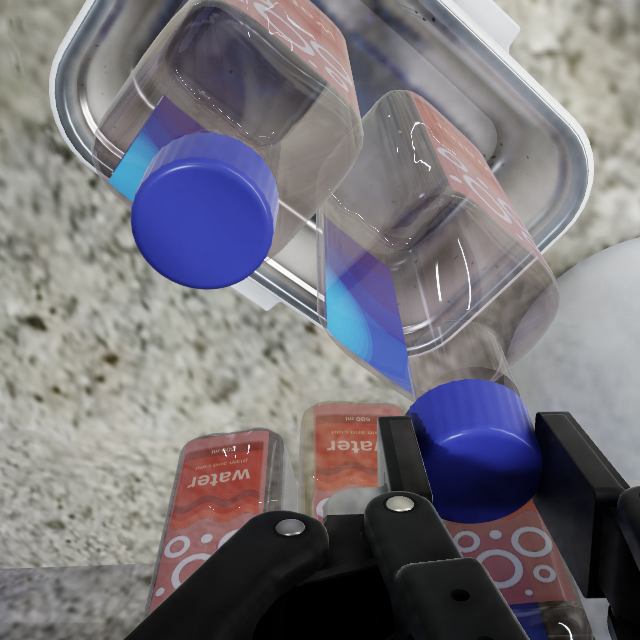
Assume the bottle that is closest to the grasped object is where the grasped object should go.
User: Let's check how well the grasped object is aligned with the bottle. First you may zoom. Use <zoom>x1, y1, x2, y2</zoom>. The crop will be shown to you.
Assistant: <zoom>340, 320, 550, 530</zoom>
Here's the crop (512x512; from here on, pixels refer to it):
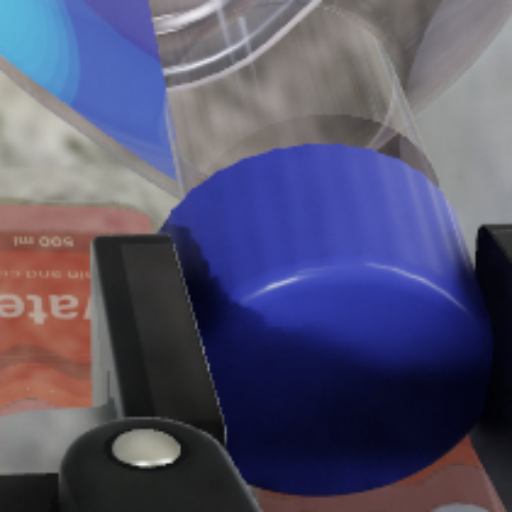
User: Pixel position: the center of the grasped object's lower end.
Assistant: (304, 268)
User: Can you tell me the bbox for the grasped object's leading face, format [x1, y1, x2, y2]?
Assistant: [148, 143, 463, 381]
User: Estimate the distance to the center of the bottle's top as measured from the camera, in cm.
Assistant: 18.9 cm
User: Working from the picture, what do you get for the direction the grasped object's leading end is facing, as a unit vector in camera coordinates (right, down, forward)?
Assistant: [0.00, -0.55, 0.84]
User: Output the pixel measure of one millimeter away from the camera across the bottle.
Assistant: 7.7
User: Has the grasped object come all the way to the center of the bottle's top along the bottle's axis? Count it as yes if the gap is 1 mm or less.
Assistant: No
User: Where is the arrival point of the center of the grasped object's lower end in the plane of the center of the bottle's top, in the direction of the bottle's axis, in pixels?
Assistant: (293, 226)
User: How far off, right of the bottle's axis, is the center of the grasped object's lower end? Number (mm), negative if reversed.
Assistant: -2
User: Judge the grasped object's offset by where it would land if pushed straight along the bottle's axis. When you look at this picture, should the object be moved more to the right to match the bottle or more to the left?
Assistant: right
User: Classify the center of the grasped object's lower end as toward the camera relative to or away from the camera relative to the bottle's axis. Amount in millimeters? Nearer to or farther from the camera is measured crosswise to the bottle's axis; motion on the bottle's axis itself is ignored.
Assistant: 0 mm
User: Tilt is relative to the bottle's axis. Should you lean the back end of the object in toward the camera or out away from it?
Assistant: toward
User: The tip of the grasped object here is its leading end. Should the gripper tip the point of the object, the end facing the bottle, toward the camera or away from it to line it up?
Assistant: Away from it
